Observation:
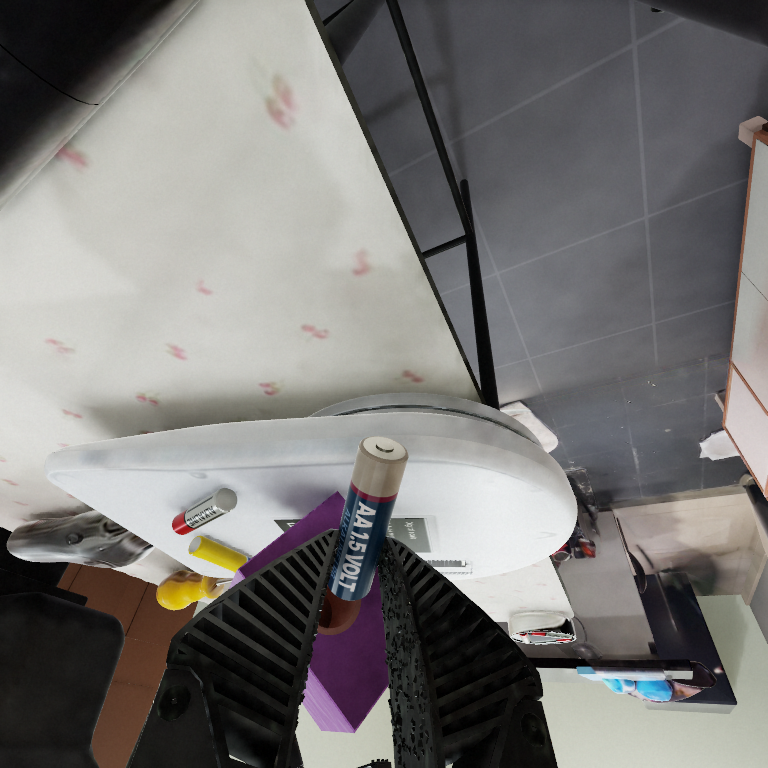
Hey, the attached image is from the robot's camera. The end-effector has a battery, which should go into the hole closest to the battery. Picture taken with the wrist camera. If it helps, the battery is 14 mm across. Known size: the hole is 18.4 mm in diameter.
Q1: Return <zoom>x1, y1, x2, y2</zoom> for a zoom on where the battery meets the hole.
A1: <zoom>180, 390, 470, 680</zoom>
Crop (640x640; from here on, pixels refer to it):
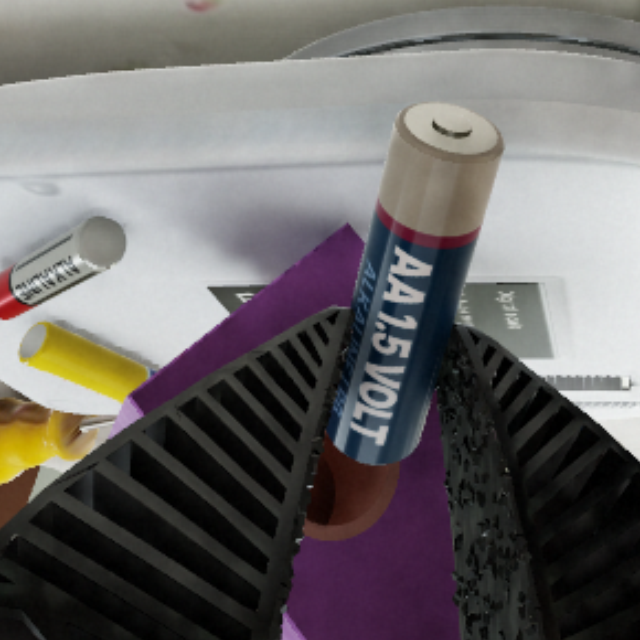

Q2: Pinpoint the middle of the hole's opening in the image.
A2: (333, 458)

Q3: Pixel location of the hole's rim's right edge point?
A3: (388, 463)

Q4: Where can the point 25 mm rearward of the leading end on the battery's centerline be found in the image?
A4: (409, 285)

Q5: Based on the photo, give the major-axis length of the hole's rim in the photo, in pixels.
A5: 130 px

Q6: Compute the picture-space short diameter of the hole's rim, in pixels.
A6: 113 px

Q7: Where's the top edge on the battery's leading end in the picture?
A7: (369, 387)

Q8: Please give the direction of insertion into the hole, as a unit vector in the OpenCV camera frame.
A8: [-0.38, 0.59, 0.71]

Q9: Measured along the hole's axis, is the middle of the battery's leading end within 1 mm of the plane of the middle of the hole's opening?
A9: no

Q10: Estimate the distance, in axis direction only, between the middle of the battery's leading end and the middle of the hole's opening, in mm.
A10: 20 mm

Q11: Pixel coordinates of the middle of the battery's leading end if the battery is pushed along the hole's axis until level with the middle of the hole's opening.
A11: (332, 456)

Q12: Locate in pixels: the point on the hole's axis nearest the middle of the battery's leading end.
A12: (373, 427)

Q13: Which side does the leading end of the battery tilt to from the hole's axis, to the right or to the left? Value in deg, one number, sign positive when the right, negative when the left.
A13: +6

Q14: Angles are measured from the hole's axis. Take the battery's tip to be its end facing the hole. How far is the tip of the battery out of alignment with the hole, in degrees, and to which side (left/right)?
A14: 6 degrees, right

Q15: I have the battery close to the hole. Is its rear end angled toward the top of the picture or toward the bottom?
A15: Top

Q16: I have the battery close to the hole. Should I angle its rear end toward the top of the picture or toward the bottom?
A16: Bottom

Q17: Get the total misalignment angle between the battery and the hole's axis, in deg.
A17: 30 degrees
